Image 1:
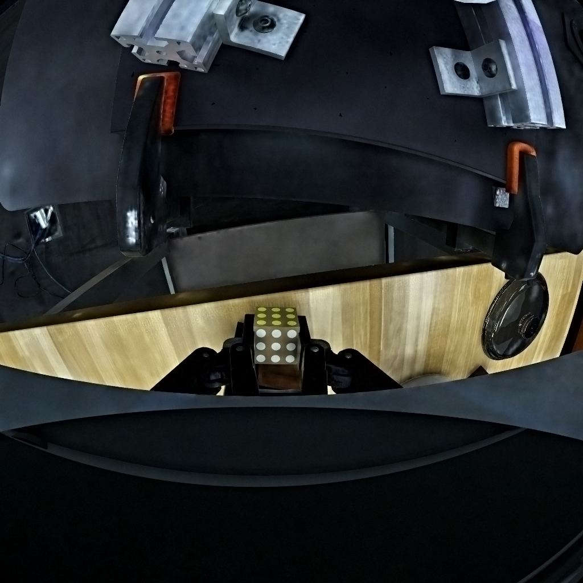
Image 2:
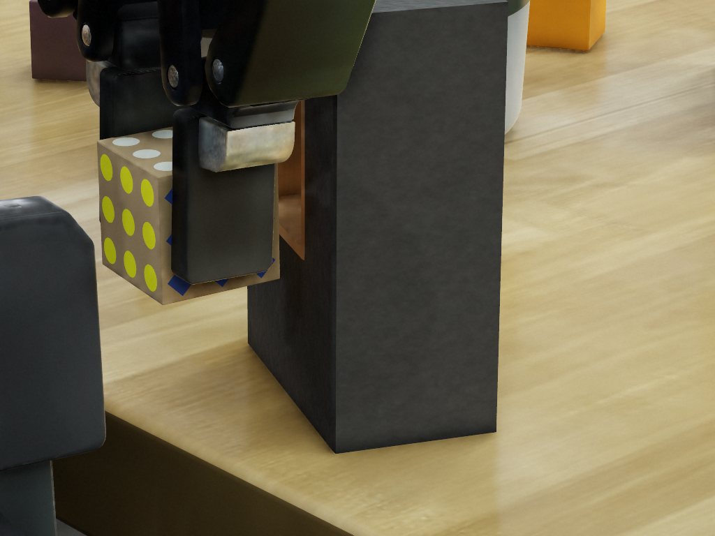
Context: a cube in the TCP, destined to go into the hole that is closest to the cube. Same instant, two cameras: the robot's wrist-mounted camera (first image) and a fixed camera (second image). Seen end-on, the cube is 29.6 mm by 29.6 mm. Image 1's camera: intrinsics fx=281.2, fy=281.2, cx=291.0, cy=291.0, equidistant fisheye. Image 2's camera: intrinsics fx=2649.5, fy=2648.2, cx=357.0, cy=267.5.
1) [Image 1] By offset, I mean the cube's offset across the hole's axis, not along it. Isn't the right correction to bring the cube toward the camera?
Yes

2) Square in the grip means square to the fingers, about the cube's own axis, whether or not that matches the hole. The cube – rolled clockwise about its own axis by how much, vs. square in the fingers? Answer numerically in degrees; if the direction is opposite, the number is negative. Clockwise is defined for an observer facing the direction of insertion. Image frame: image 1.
0

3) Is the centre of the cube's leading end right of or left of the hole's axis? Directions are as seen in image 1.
Left

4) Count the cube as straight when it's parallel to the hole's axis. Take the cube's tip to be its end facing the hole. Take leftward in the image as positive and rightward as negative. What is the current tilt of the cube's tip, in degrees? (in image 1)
-13°

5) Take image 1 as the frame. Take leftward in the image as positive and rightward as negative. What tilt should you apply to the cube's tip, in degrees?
13°
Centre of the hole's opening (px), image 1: (285, 371)
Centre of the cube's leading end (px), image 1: (274, 352)
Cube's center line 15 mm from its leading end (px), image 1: (275, 334)
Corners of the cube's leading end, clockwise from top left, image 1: (255, 341), (293, 342), (297, 364), (253, 364)
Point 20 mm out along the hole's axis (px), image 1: (293, 350)
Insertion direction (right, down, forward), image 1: [-0.28, 0.89, 0.36]
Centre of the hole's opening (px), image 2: (278, 151)
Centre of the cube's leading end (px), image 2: (247, 197)
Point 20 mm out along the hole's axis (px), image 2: (192, 159)
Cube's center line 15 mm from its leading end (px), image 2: (187, 210)
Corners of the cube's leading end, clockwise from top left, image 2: (213, 117), (279, 153), (281, 279), (217, 239)
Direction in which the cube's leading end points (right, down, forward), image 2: [0.85, -0.20, 0.49]
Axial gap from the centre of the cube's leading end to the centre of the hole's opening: 10.5 mm
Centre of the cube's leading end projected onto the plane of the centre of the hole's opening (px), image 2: (292, 192)
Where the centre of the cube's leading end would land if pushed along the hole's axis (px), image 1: (271, 363)
